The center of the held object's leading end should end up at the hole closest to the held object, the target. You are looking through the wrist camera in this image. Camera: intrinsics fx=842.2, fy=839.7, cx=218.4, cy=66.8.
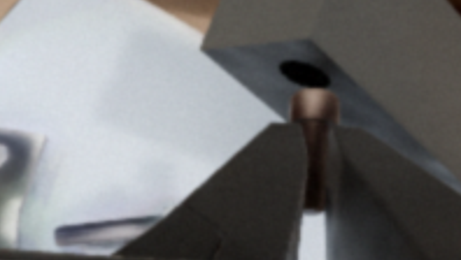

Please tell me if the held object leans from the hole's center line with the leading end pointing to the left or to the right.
Left

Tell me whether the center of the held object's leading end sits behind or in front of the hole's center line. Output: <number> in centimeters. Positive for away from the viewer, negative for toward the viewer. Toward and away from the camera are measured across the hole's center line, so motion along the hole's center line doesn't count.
-0.05

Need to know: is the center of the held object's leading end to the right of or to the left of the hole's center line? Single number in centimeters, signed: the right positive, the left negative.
0.24

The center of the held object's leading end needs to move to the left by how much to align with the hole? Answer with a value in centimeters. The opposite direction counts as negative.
0.24
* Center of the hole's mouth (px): [304, 75]
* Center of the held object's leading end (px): [315, 96]
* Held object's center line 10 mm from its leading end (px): [311, 165]
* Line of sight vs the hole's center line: 65°
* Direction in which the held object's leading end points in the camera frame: [0.09, -0.91, 0.40]
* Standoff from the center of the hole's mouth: 0.27 cm
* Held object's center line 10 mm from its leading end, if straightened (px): [292, 160]
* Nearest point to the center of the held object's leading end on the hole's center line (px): [298, 91]
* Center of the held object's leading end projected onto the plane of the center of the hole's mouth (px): [321, 79]
